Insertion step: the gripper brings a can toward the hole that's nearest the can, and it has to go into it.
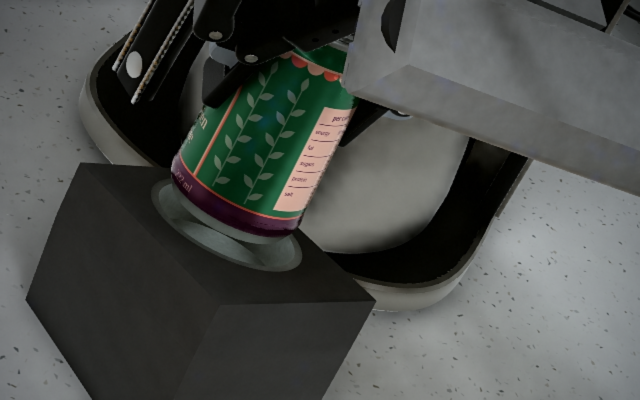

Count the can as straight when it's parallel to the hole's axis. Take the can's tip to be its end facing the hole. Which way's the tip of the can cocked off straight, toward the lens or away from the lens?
Away
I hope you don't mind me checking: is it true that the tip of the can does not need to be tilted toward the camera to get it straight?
No
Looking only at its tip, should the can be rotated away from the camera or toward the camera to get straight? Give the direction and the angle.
Toward the camera, 2°
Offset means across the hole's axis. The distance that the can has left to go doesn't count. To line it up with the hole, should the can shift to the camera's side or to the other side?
the camera's side
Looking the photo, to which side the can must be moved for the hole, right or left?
Right
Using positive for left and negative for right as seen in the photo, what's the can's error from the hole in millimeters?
+2 mm
